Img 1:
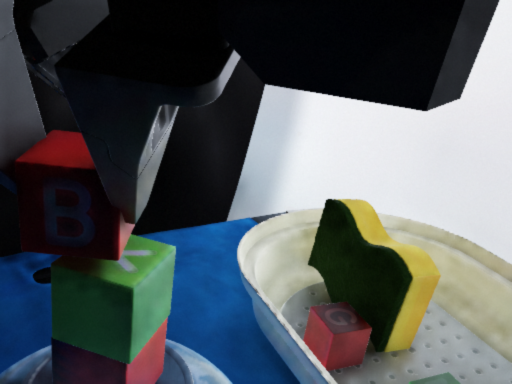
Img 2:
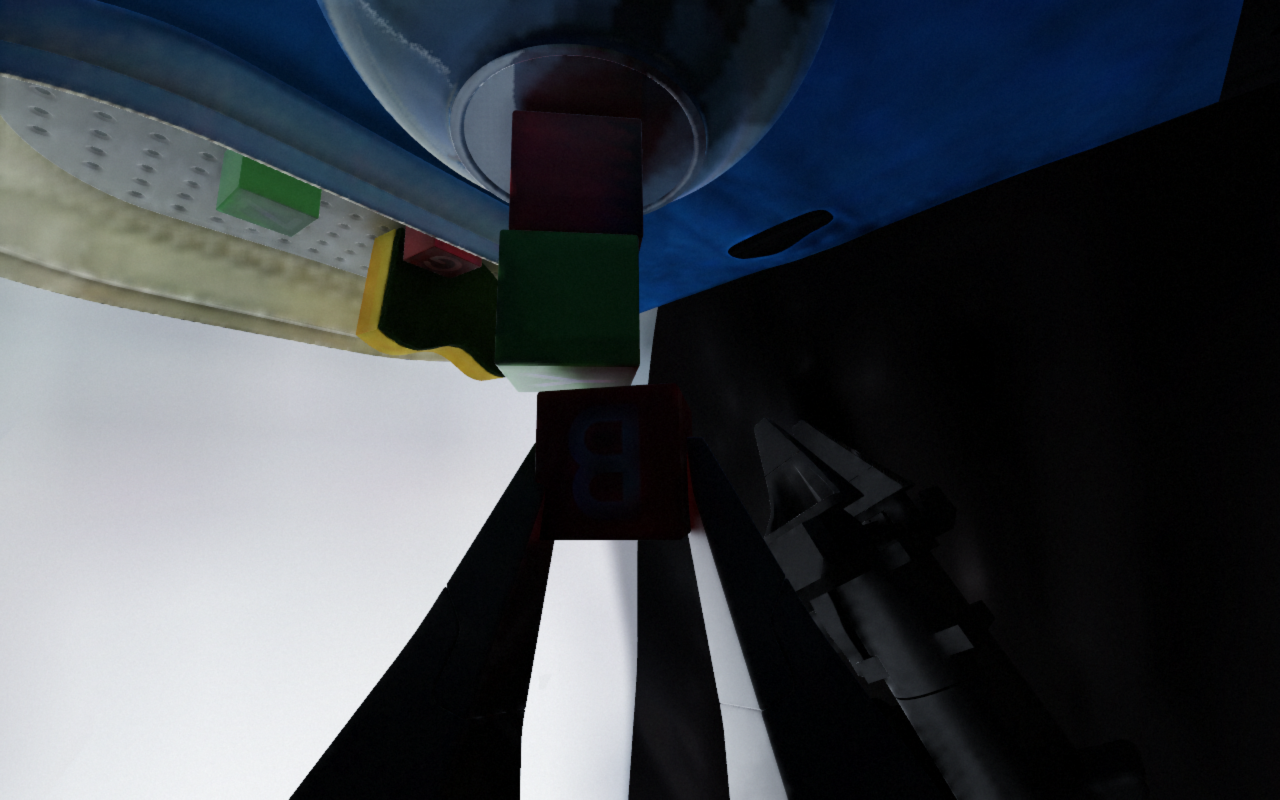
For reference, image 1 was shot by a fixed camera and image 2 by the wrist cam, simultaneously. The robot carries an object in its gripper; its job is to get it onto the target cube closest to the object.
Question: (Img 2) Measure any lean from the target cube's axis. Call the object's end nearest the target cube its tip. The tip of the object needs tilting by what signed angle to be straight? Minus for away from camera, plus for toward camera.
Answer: +2°
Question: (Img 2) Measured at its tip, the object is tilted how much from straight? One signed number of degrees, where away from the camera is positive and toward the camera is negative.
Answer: +2°
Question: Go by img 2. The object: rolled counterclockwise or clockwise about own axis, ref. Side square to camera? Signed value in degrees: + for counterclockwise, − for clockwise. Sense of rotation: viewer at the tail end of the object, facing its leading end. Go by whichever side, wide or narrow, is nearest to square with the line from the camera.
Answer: 14
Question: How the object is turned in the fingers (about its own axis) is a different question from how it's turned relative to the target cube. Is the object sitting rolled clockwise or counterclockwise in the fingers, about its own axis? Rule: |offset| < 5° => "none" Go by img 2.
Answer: counterclockwise
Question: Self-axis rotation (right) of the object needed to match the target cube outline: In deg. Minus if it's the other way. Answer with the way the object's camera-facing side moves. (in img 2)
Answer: 17
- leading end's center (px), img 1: (85, 233)
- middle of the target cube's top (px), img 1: (117, 253)
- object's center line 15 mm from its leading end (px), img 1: (84, 192)
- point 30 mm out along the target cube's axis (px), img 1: (120, 168)
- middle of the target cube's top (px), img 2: (570, 381)
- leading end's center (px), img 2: (621, 400)
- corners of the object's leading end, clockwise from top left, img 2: (535, 390), (677, 381), (691, 409), (581, 415)
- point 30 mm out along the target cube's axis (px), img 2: (569, 514)
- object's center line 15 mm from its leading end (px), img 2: (622, 466)
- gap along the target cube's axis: 4.7 mm
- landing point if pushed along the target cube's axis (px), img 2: (621, 381)
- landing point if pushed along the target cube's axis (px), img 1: (84, 245)
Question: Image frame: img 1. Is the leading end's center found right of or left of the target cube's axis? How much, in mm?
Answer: 10.4 mm left
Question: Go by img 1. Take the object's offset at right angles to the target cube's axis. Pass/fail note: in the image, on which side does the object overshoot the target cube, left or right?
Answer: Left
